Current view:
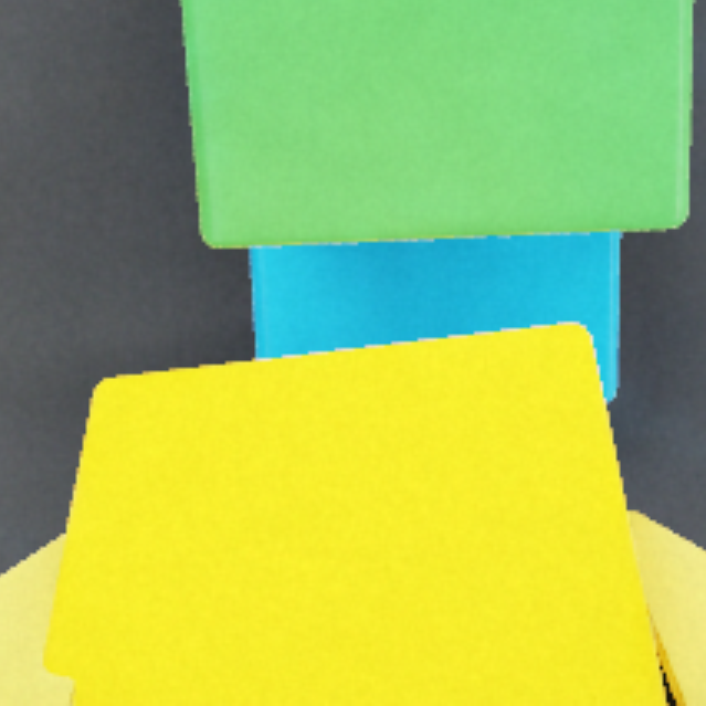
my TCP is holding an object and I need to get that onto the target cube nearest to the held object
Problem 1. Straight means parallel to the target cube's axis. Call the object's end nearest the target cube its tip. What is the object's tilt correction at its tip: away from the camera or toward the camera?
The tip needs 3° away from the camera.
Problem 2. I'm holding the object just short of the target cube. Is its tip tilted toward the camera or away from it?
Toward the camera.
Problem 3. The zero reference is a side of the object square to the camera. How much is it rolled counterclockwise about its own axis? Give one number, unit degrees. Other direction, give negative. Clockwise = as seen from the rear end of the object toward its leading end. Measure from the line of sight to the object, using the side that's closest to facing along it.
+8
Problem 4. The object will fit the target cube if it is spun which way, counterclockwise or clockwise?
clockwise
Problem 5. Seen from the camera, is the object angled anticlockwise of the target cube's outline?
Yes
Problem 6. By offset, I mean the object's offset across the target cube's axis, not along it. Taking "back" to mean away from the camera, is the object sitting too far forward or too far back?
too far forward
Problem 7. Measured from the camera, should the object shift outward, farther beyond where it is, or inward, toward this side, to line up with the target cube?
Outward
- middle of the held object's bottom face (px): (373, 535)
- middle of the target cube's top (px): (435, 257)
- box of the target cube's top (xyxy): [237, 81, 628, 420]
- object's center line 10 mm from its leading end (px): (376, 659)
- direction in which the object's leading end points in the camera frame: [0.03, -0.40, 0.92]
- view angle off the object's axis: 43°
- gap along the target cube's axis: 33.6 mm
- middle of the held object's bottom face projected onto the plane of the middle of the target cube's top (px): (359, 254)
